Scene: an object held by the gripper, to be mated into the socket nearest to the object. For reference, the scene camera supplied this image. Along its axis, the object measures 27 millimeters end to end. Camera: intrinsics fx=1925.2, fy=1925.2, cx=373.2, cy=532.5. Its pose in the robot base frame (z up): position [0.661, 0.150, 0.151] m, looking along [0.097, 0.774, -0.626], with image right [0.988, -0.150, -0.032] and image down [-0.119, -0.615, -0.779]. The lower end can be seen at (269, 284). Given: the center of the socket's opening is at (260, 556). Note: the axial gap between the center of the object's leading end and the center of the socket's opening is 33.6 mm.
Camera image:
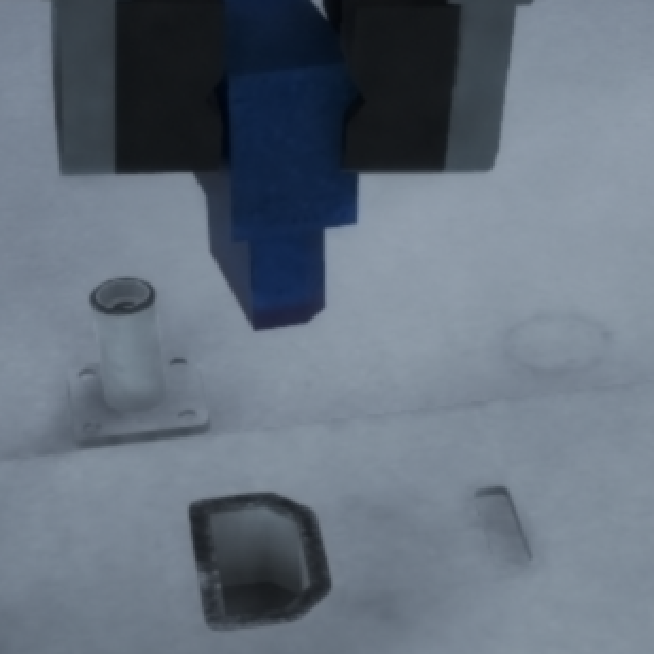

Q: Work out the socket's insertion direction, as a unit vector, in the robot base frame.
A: [0.00, 0.00, -1.00]
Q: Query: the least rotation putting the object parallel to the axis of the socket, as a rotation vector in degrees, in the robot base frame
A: [2, -2, 0]
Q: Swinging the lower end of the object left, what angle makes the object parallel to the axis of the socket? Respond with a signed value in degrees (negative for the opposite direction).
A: -2
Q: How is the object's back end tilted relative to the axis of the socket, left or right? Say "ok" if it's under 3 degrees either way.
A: ok
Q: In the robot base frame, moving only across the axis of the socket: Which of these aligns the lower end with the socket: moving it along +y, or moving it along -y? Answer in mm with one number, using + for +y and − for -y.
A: -2.2
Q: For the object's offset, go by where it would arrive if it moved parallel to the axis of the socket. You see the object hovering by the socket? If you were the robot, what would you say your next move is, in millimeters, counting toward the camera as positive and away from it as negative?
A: +2.4 mm
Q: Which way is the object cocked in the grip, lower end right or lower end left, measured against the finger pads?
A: right
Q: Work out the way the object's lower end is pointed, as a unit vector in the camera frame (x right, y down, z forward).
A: [0.01, 0.80, 0.60]
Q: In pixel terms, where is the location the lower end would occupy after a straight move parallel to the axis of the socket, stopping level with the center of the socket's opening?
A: (289, 540)
